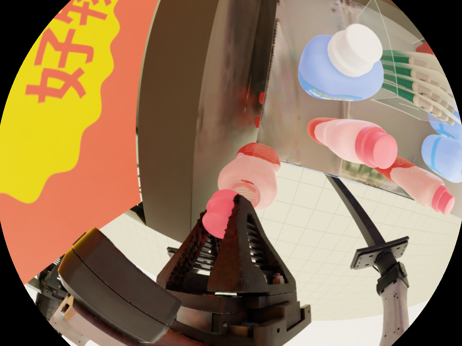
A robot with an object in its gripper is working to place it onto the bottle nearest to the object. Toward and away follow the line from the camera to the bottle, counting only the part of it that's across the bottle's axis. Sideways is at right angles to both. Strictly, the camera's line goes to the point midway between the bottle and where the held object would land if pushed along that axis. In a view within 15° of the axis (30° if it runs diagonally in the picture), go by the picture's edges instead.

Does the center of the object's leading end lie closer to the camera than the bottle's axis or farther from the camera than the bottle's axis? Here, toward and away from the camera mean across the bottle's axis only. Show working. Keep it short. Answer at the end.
Leading end at [229, 207], bottle at [241, 199]
Gap along the axis ≈ 14.5 mm
Pushed straight on, it lands at [233, 199]
Its miss has a component of 2.9 px farther from the camera
Scale that way ≈ 0.88 px/mm
Offset = 2.9 / 0.88 = 3.3 mm
=> farther
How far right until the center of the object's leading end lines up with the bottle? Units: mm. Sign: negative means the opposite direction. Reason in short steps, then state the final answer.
Leading end at [229, 207], bottle at [241, 199]
Gap along the axis ≈ 14.5 mm
Pushed straight on, it lands at [233, 199]
Its miss has a component of 6.8 px left
Scale that way ≈ 1.05 px/mm
Offset = 6.8 / 1.05 = 6.5 mm
=> 6.5
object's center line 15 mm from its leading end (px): [223, 217]
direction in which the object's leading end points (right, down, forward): [0.32, -0.40, 0.86]
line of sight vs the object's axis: 41°
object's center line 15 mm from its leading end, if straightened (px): [224, 216]
